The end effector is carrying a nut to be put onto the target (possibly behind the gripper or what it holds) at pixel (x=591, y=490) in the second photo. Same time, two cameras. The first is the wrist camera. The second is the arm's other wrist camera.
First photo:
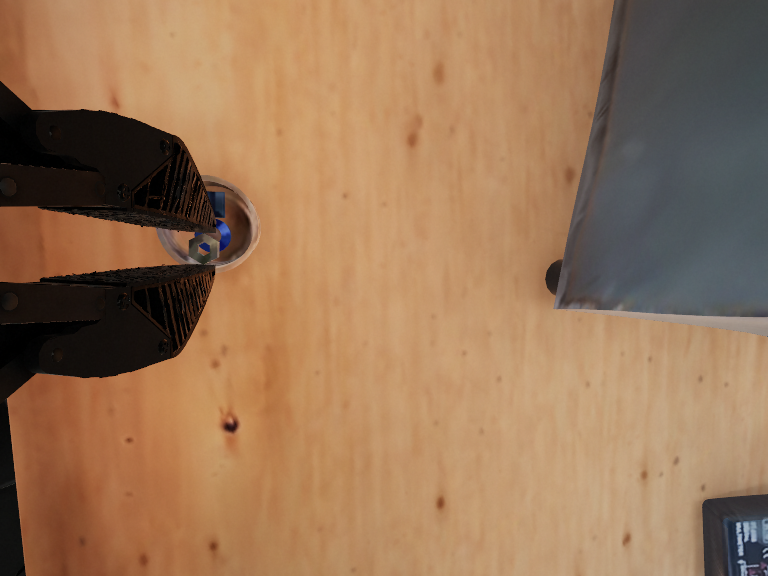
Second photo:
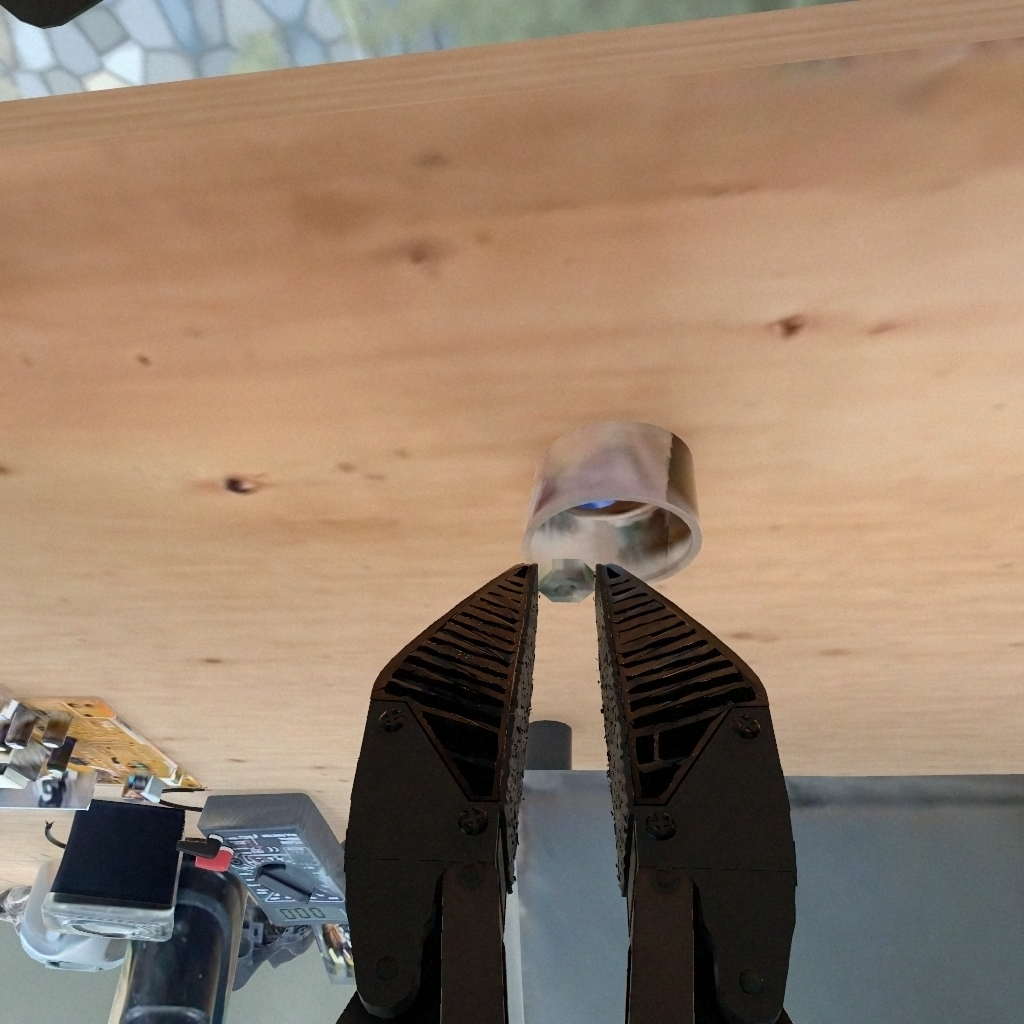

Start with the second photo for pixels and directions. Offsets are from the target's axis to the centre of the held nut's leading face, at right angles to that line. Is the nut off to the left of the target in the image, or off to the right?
It's off to the left.
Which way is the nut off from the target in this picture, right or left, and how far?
Left, 6.1 mm
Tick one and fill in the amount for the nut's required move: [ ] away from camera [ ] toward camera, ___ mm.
Toward camera, 0.7 mm
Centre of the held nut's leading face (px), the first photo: (205, 248)
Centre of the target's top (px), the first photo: (212, 235)
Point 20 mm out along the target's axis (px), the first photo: (204, 234)
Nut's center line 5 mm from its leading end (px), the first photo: (203, 248)
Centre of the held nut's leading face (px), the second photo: (566, 571)
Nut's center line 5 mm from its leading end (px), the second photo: (566, 590)
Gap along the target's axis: 2.30 cm
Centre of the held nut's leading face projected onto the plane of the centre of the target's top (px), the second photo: (566, 492)
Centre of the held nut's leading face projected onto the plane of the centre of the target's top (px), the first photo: (213, 248)
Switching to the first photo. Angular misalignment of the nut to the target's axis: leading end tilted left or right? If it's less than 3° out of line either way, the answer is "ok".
ok
